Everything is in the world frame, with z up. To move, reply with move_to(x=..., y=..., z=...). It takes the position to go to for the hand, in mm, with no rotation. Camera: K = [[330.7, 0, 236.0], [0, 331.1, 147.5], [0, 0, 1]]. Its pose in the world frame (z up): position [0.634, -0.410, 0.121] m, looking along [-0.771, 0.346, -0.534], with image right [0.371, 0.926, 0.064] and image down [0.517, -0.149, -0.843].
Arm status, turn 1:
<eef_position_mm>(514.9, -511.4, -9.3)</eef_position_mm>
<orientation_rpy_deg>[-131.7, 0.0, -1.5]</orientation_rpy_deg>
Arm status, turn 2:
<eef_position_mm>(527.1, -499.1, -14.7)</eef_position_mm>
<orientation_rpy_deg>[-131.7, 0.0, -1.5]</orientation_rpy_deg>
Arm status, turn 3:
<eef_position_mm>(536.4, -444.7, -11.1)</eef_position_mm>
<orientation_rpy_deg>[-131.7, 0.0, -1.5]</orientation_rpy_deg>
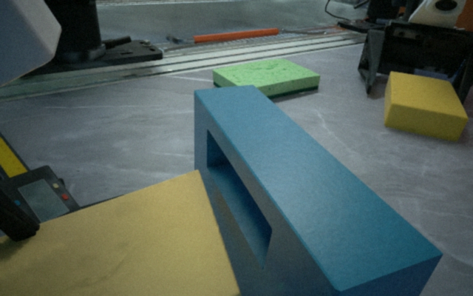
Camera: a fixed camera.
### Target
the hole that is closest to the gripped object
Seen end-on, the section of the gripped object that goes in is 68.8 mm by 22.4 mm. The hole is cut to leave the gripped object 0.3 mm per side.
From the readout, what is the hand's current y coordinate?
-444.7

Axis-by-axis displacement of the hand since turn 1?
(21.5, 66.7, -1.8)
